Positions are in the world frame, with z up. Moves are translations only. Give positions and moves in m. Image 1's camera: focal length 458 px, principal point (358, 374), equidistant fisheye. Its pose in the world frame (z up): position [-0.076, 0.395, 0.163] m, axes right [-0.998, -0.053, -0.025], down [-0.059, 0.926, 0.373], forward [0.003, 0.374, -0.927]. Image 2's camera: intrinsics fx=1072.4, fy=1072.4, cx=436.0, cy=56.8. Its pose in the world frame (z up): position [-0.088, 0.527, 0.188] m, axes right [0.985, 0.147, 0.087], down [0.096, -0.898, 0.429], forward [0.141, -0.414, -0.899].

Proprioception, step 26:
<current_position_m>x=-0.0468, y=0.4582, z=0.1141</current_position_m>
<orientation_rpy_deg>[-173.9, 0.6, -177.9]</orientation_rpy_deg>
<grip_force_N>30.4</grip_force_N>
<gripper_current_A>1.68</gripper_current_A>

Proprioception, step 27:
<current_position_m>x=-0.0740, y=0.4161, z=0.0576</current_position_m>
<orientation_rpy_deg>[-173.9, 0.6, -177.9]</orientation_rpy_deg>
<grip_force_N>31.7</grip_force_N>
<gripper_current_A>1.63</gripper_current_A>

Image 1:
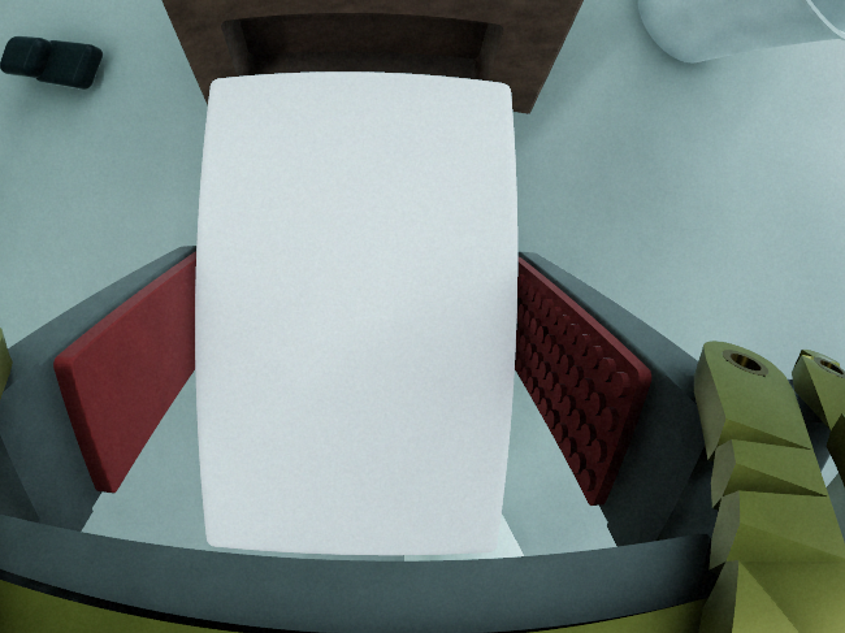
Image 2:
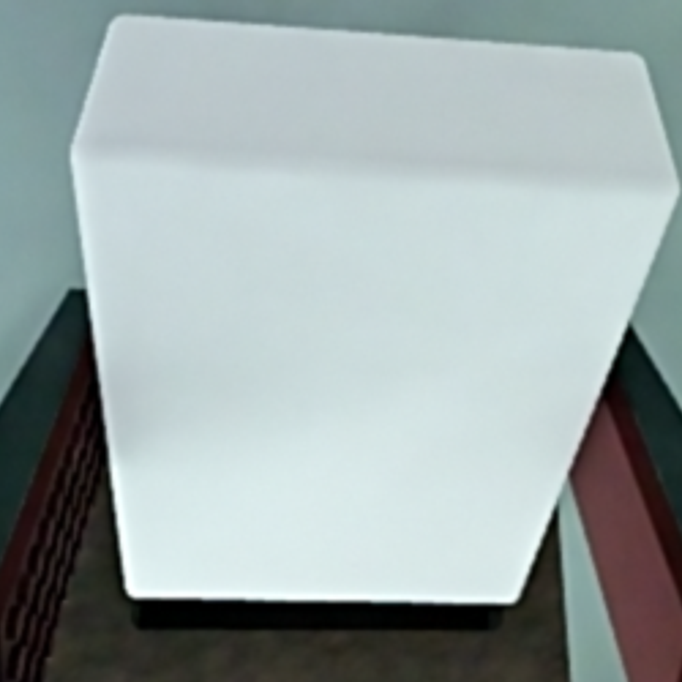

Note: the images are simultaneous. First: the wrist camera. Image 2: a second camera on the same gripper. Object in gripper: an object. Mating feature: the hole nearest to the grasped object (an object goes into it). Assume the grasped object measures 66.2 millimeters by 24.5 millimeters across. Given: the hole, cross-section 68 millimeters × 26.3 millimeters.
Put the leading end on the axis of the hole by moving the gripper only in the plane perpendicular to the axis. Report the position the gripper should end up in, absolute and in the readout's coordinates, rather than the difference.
x=-0.0739, y=0.4159, z=0.0580
